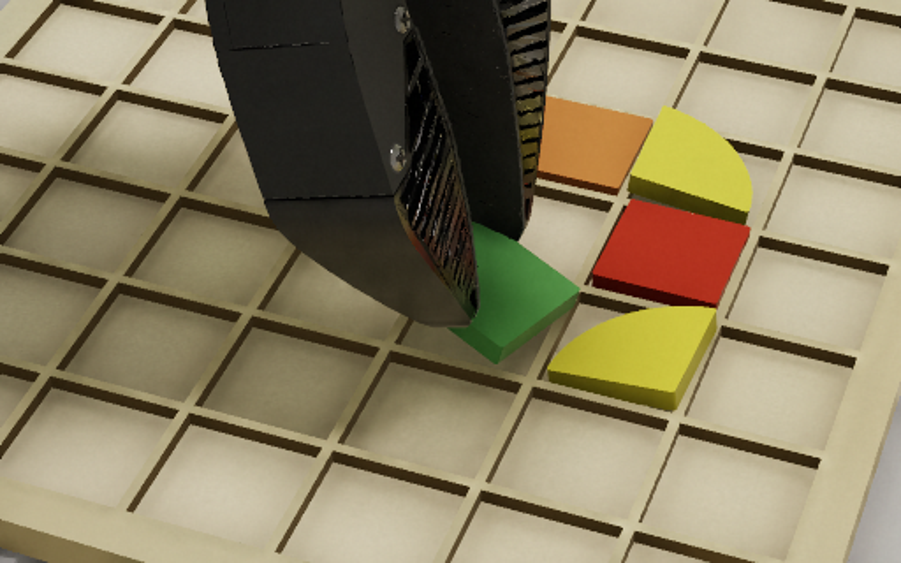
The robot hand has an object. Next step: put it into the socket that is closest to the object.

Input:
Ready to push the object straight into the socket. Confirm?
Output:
Not yet. Tilt the object's top 13 degrees left and 3 degrees farther from the camera, pivoting on its bottom. Twist it 19 degrees counterclockwise, as seen from its top. Then guide it straight in.
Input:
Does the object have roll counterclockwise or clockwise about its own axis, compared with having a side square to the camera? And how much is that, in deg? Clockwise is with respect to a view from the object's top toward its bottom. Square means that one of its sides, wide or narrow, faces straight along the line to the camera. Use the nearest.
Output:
clockwise, 26 degrees
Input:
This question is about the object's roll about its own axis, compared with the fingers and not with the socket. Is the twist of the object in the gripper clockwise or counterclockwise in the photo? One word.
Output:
clockwise
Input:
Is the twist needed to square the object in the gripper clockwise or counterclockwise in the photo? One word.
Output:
counterclockwise
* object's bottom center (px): (485, 297)
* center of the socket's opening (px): (483, 315)
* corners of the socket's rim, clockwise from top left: (442, 258), (571, 288), (526, 377), (392, 343)
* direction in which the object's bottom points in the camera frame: [-0.23, 0.70, 0.67]
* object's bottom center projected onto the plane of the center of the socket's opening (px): (485, 317)
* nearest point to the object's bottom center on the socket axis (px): (483, 295)
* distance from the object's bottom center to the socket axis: 0.6 mm
